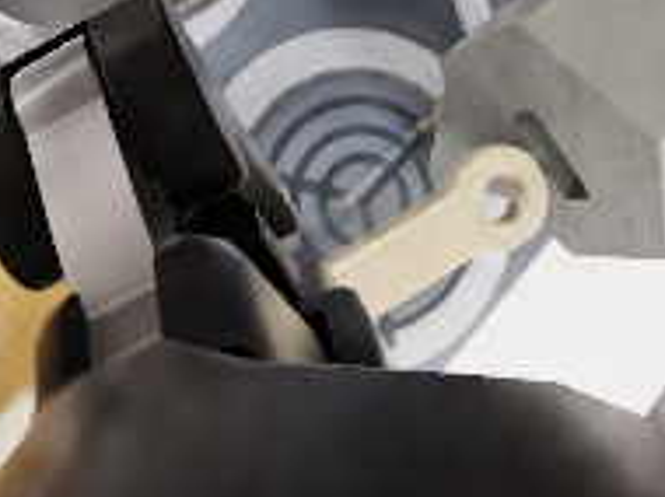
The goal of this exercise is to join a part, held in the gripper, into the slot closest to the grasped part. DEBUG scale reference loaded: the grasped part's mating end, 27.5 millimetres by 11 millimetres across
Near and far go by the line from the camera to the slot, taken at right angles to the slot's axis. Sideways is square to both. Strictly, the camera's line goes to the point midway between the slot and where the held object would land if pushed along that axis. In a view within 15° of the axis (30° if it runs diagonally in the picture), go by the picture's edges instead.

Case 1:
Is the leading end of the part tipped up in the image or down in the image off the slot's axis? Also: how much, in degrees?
down, 12 degrees
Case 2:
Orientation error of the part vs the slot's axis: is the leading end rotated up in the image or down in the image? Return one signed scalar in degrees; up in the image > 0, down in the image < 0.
-12
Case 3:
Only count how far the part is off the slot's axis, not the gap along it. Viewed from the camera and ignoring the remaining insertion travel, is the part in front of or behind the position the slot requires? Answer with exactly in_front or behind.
behind
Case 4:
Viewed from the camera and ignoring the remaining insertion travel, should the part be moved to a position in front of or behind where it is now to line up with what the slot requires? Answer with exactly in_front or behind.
in_front
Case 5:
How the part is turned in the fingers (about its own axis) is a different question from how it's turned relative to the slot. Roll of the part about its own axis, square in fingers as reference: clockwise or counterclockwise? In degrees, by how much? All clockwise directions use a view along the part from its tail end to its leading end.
clockwise, 3 degrees
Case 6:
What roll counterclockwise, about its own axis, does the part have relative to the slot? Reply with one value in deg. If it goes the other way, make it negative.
-4
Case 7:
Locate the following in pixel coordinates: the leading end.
(535, 174)
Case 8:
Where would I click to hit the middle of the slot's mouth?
(550, 157)
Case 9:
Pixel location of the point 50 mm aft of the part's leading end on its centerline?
(380, 267)
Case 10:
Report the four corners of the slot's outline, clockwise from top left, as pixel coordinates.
(508, 115), (534, 109), (593, 198), (565, 200)
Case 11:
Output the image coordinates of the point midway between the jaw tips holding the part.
(302, 317)
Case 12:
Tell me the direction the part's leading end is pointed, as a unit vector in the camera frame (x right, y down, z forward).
[0.81, -0.48, 0.35]
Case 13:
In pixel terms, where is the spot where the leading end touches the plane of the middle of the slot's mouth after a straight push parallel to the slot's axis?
(539, 170)
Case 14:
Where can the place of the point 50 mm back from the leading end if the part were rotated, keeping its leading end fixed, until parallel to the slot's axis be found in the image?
(406, 301)
